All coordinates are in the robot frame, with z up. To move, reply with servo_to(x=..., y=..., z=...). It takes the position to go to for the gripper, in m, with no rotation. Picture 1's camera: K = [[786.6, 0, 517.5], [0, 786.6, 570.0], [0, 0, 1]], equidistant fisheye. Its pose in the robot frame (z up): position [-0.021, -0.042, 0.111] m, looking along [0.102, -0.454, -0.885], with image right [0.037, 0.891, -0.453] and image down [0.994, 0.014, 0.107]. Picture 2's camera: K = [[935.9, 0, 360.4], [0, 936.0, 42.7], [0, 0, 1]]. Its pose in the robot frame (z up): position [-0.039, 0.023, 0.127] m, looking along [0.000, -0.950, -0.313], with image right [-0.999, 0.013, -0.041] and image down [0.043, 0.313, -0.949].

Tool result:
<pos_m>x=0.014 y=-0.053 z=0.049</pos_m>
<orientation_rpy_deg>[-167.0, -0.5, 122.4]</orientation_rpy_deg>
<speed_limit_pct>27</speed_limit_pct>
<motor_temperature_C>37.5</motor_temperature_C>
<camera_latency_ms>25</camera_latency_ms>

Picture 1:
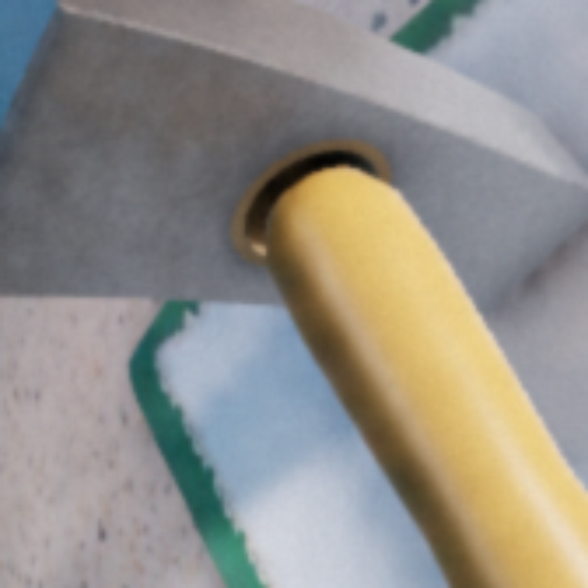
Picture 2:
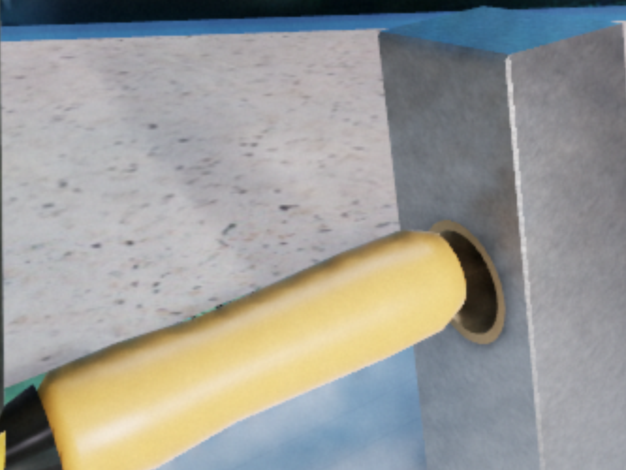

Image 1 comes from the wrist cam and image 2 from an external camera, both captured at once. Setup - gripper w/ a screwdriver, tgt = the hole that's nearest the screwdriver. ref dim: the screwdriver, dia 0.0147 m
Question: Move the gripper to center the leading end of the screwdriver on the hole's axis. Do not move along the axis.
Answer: servo_to(x=0.016, y=-0.056, z=0.043)
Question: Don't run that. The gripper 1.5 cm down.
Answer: servo_to(x=0.014, y=-0.053, z=0.034)
